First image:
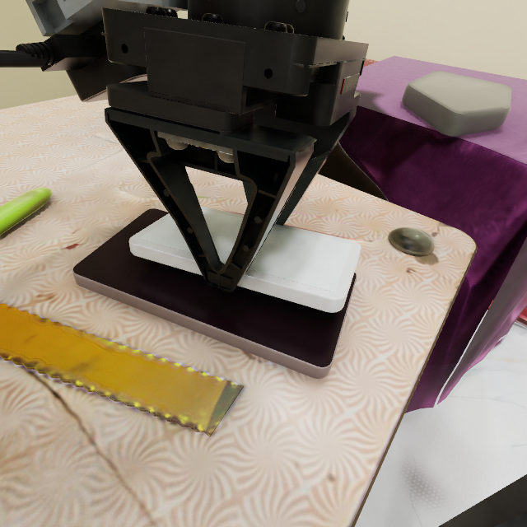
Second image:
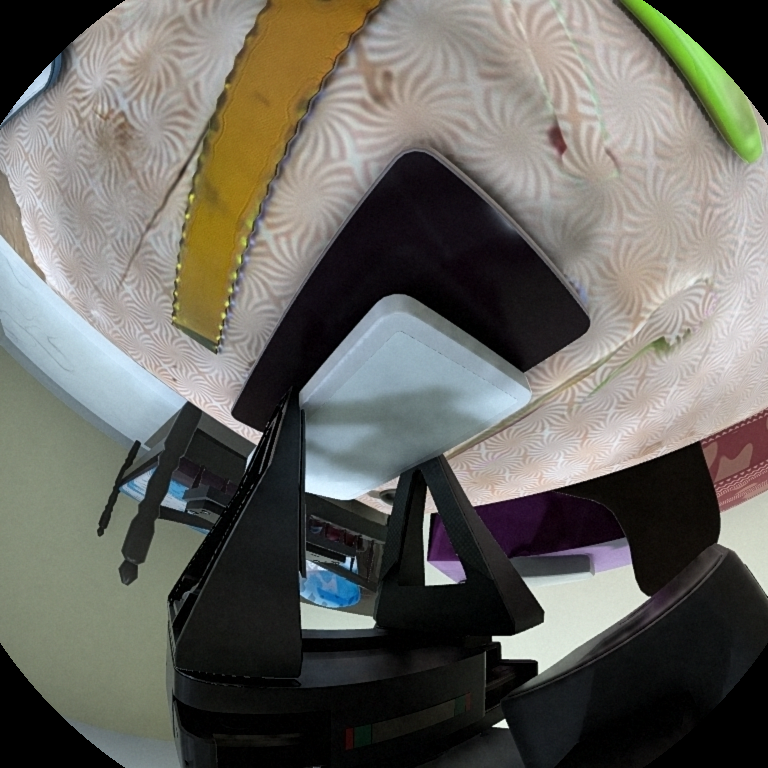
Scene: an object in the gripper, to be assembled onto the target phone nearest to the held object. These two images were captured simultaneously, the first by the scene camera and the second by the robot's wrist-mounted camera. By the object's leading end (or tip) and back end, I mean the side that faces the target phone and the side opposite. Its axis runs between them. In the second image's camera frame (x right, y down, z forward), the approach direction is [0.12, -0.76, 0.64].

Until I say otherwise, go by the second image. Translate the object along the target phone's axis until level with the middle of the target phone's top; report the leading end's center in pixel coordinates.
(365, 407)
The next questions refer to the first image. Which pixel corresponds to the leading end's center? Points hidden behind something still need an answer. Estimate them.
(247, 254)
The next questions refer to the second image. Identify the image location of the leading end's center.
(360, 429)
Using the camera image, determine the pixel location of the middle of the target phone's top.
(364, 383)
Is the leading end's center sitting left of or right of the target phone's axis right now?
right
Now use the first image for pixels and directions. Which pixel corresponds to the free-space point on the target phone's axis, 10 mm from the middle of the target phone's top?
(220, 256)
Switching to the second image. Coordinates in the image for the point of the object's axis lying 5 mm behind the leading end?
(360, 441)
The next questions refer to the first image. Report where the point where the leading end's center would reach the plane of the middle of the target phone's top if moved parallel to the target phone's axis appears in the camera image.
(246, 268)
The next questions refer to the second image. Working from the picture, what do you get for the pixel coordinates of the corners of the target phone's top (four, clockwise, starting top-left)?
(411, 134), (600, 327), (349, 472), (226, 416)
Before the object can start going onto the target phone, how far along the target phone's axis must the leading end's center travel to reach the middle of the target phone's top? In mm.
10.1 mm
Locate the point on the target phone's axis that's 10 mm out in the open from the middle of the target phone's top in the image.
(359, 406)
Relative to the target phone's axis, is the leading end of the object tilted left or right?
left
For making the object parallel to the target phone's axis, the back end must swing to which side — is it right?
no
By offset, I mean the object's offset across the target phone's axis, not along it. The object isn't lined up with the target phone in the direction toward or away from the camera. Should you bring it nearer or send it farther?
Nearer
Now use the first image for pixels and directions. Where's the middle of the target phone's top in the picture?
(220, 270)
